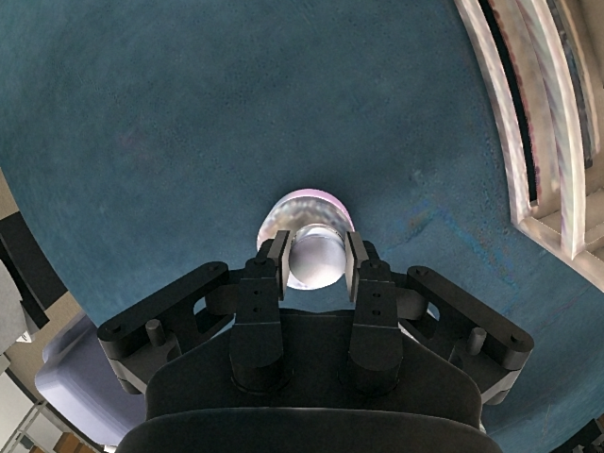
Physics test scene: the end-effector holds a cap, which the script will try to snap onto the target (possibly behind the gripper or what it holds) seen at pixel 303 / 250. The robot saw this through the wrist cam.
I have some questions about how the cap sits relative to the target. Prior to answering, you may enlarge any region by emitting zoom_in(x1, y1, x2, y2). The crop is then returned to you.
zoom_in(210, 120, 410, 320)
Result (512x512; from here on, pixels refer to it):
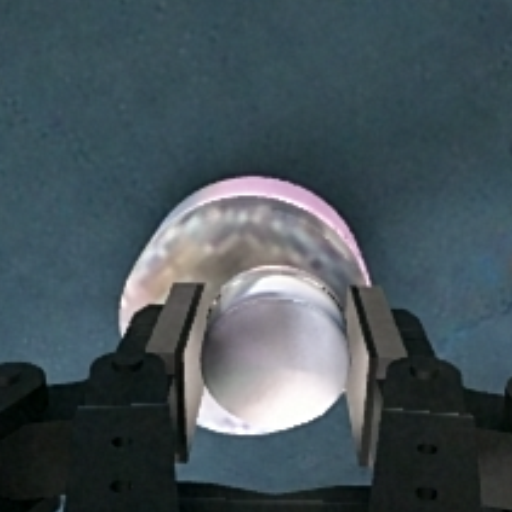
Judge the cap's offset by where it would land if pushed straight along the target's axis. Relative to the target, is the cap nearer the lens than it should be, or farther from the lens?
Nearer
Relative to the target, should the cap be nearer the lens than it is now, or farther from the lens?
Farther
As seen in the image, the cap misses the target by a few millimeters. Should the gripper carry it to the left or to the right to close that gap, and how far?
To the left, 8.0 mm
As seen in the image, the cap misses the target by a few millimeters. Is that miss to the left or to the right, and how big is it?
To the right, 8.0 mm
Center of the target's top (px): (239,335)
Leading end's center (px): (276,326)
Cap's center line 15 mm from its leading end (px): (275,357)
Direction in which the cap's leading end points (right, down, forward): [0.07, -0.35, 0.93]
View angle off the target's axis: 26°
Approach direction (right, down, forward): [0.06, -0.36, 0.93]
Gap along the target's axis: 7.8 mm
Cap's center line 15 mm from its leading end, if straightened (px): (275,357)
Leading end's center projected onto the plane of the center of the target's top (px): (276,311)
